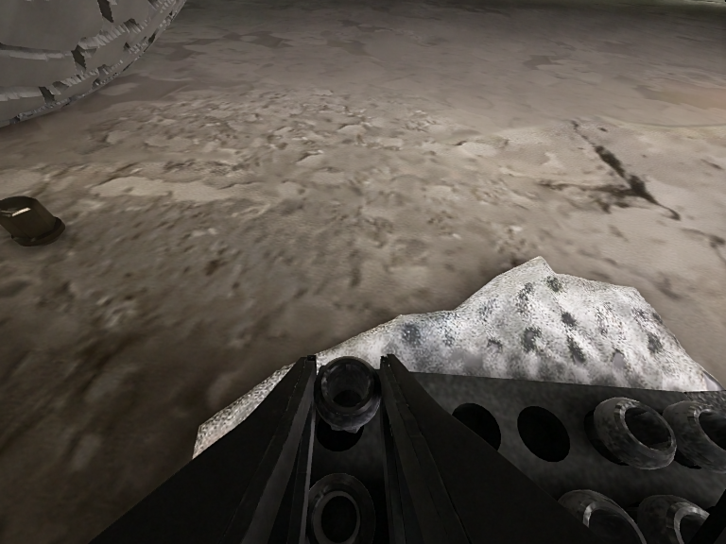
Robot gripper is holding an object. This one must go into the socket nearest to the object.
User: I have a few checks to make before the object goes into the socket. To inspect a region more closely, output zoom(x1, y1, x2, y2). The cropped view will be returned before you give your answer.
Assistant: zoom(310, 370, 430, 490)
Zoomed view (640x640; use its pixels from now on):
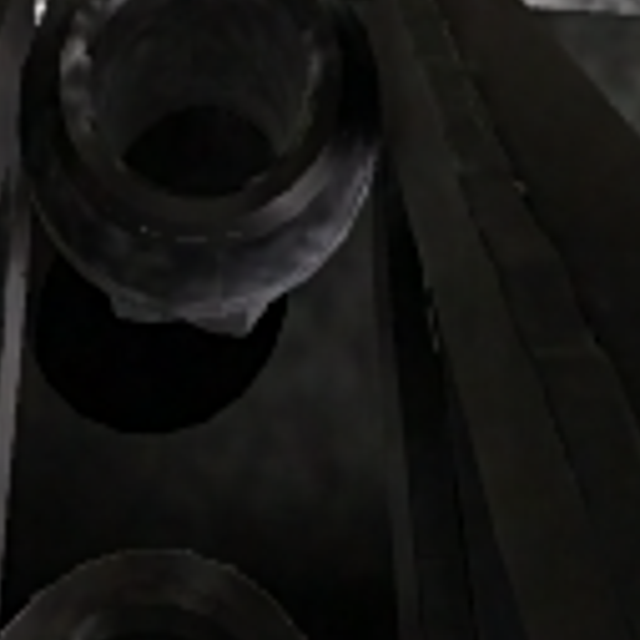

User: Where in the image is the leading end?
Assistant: [198, 209]

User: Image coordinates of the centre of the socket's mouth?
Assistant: [155, 279]

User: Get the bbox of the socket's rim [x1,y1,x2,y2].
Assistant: [20, 141, 288, 433]

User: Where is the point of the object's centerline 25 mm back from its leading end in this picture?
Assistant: [201, 90]

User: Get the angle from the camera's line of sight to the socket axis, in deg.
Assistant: 12.7°

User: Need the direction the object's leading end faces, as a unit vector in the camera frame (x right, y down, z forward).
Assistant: [-0.05, 0.64, 0.76]

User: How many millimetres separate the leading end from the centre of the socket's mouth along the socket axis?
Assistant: Can't tell exactly from nearly end-on: probably 0 to 10 mm. A side view would settle it.

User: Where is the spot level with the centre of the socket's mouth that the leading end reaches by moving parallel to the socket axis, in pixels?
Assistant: [198, 213]

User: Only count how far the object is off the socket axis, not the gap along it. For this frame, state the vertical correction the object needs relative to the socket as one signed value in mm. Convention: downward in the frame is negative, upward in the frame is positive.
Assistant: -4.3 mm

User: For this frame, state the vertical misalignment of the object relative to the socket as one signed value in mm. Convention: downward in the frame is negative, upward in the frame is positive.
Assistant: +4.3 mm

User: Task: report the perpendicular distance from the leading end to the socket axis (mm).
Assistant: 5.2 mm
